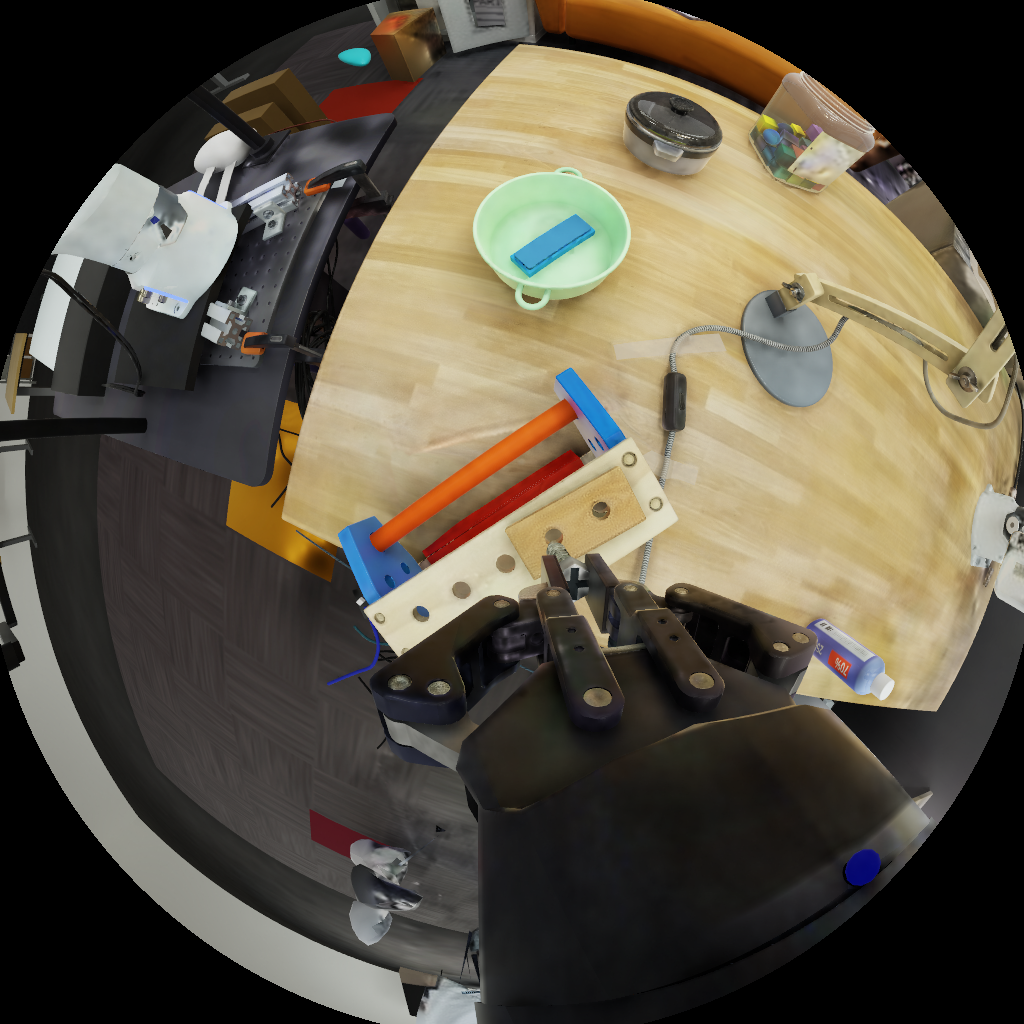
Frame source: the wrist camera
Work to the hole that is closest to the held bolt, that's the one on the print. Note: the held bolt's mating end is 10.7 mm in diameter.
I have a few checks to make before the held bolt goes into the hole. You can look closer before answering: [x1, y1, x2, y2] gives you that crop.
[510, 500, 610, 600]
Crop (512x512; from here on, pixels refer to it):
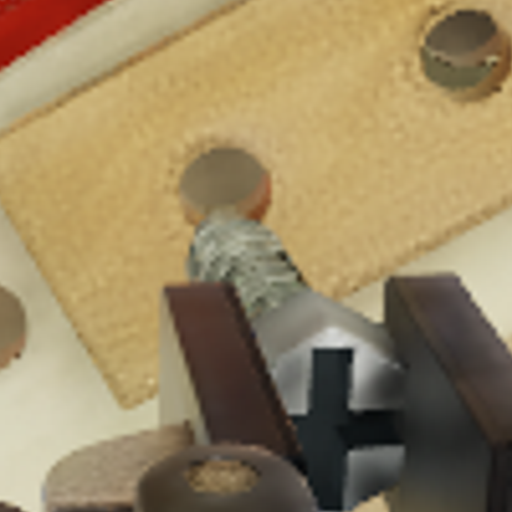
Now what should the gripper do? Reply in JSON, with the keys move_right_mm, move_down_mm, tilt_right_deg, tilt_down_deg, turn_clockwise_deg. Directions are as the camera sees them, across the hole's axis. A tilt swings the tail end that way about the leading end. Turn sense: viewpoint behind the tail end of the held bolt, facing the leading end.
{"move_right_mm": 1.4, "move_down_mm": 2.6, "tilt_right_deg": -9, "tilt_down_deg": -5, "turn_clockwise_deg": 0}
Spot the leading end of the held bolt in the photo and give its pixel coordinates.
(222, 239)
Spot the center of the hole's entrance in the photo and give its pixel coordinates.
(225, 192)
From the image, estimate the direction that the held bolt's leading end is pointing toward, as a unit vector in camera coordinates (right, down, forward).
[-0.08, -0.24, 0.97]
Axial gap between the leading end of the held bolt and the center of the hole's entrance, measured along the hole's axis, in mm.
Hard to tell when looking along the axis: probably 16 to 41 mm. A side view would settle it.
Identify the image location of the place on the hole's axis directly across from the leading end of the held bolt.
(234, 261)
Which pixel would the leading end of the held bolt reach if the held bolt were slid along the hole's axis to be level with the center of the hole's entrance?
(214, 172)
